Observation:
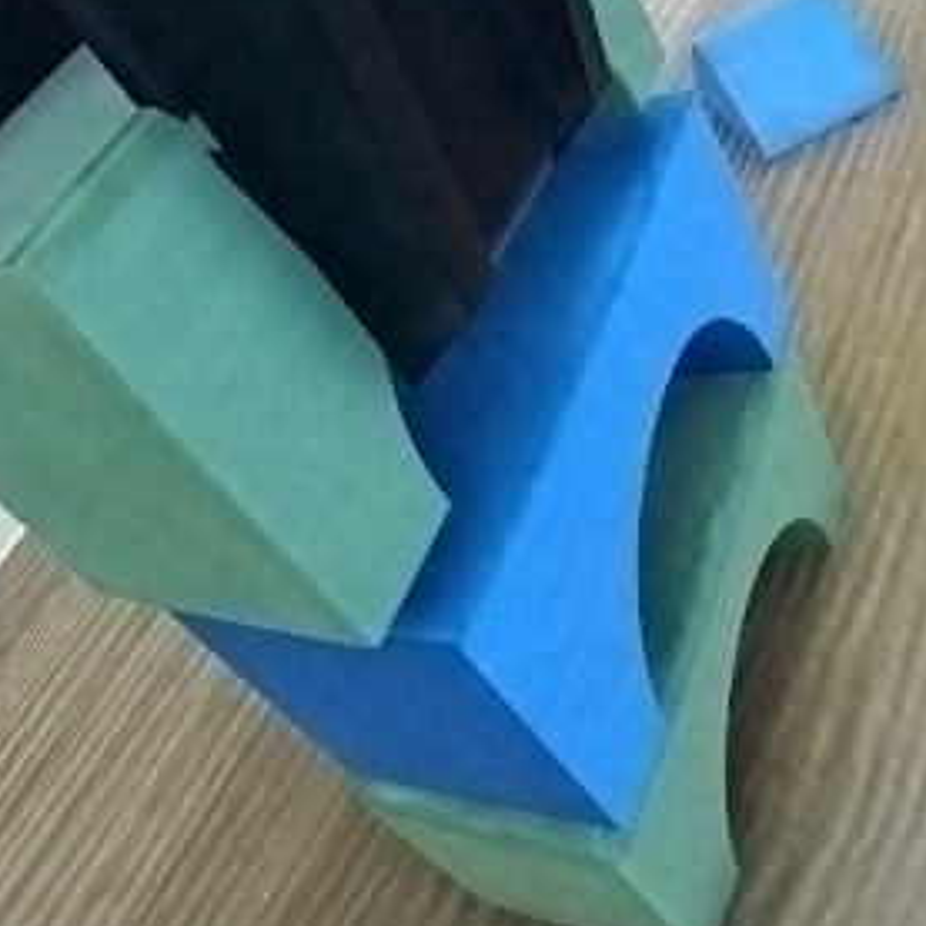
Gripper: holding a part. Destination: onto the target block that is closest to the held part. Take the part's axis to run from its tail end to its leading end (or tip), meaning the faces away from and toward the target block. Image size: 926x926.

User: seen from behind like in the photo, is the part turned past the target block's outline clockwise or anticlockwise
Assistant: clockwise
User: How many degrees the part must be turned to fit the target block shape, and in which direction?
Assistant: 2.0° counterclockwise
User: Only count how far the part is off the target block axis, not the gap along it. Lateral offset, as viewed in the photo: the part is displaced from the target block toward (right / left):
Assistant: Left
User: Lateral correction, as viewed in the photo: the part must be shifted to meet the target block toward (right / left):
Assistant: Right
